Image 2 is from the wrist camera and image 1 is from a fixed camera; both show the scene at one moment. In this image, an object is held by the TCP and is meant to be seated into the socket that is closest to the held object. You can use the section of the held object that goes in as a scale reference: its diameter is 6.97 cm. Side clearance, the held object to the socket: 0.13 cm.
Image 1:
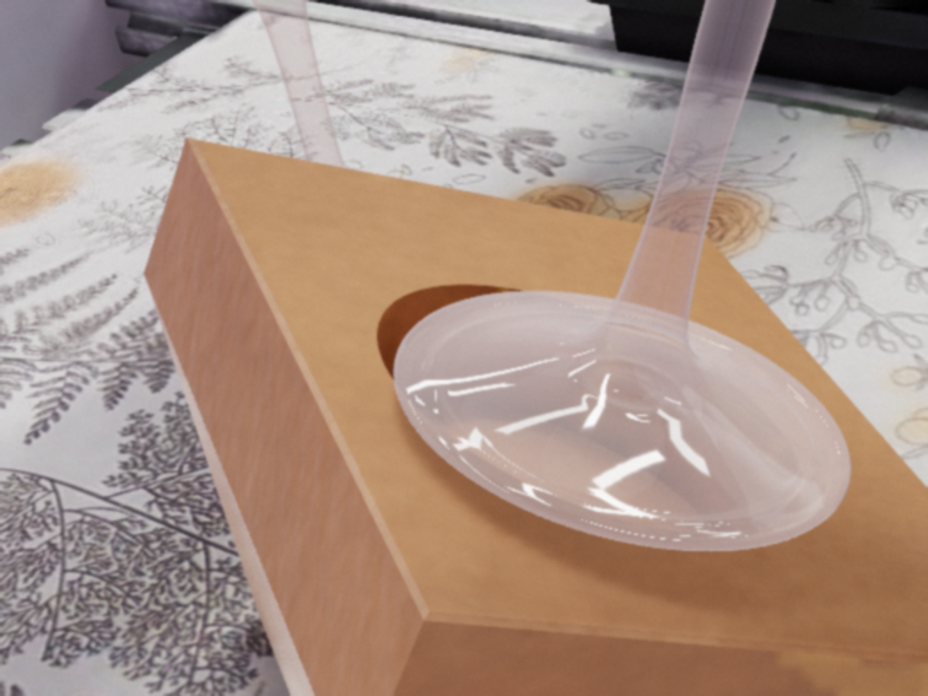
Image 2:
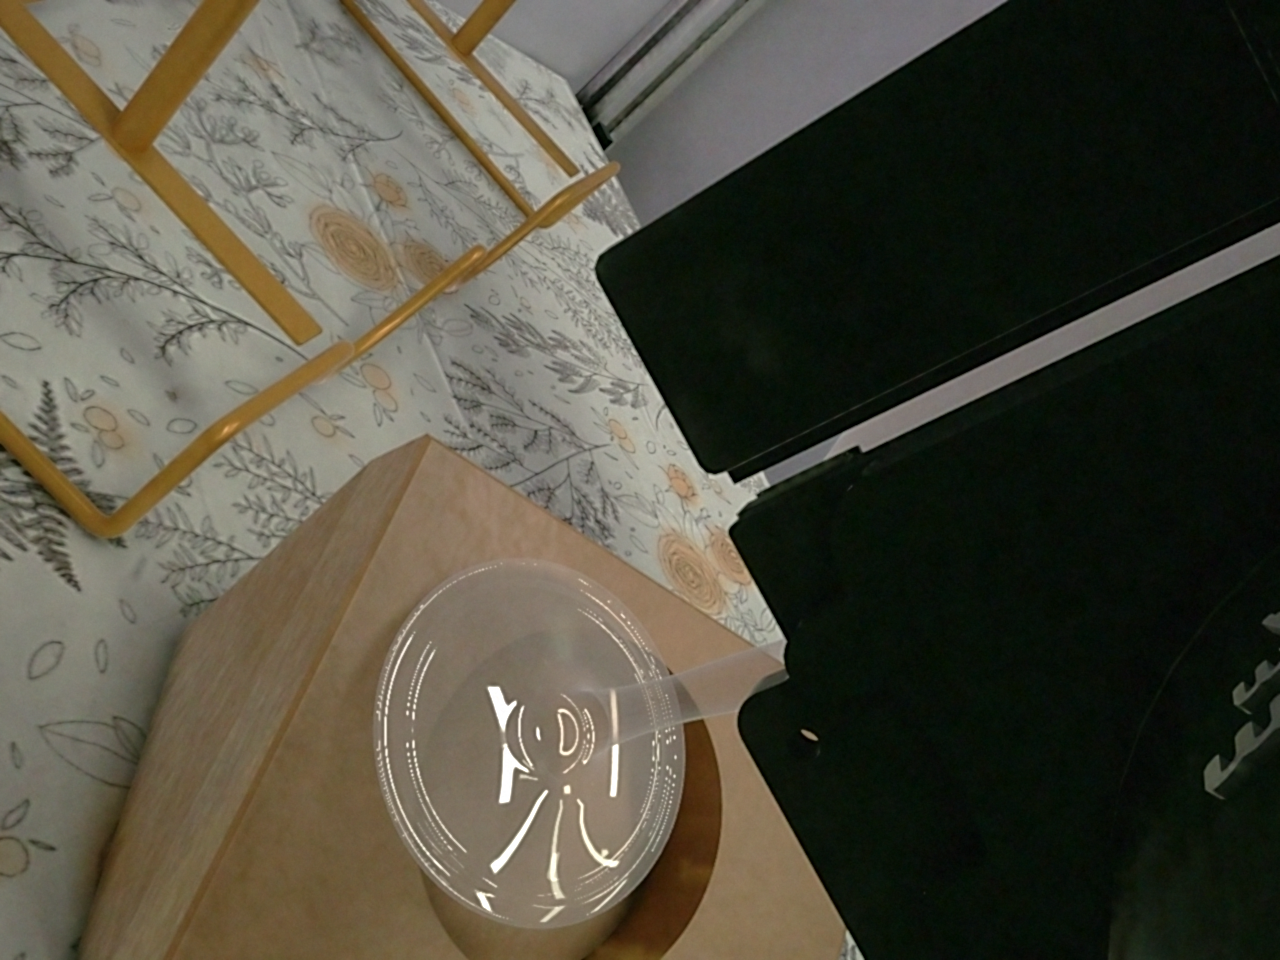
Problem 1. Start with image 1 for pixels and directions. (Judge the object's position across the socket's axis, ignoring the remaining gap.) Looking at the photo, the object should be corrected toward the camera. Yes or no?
No

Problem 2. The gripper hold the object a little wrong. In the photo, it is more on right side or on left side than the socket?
Right side

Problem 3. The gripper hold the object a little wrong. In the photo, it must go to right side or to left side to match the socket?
Left side

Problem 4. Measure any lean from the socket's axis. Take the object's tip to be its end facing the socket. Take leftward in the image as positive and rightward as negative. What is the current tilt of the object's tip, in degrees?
-6.5°

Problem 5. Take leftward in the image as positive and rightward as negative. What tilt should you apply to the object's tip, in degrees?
6.5°

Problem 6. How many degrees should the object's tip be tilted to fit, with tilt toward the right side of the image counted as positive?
-6.5°

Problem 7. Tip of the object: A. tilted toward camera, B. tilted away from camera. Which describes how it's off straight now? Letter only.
B

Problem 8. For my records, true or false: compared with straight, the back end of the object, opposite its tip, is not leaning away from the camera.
True
